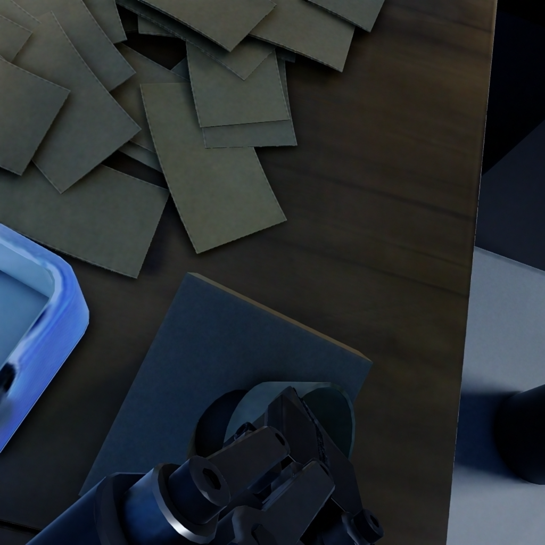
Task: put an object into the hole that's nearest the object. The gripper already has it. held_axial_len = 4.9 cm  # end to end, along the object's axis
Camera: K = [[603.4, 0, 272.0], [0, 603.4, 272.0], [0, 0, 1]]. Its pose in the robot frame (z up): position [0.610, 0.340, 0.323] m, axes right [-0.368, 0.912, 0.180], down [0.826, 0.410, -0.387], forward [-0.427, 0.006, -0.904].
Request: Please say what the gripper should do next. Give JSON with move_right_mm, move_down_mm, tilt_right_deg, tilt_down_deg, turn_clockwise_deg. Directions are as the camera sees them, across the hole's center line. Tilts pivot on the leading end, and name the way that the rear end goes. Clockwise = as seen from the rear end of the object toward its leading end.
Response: {"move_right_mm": -11.5, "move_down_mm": 7.1, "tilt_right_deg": -20, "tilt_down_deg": 4, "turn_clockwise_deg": 0}

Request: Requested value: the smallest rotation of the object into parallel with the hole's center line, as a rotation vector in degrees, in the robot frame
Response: [15, 12, -7]

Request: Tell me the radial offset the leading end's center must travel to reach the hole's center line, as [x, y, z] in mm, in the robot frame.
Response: [10.2, -7.6, -4.6]

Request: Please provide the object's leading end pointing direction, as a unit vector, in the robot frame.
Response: [-0.20, -0.28, -0.94]

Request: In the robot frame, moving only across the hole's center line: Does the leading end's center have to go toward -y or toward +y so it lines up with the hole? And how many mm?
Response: 7.6 mm -y
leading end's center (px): (254, 429)
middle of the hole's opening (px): (225, 441)
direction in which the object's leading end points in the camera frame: [-0.35, 0.09, 0.93]
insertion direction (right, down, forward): [-0.01, 0.01, 1.00]
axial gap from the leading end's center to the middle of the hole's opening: 11.3 mm
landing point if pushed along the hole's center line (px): (255, 422)
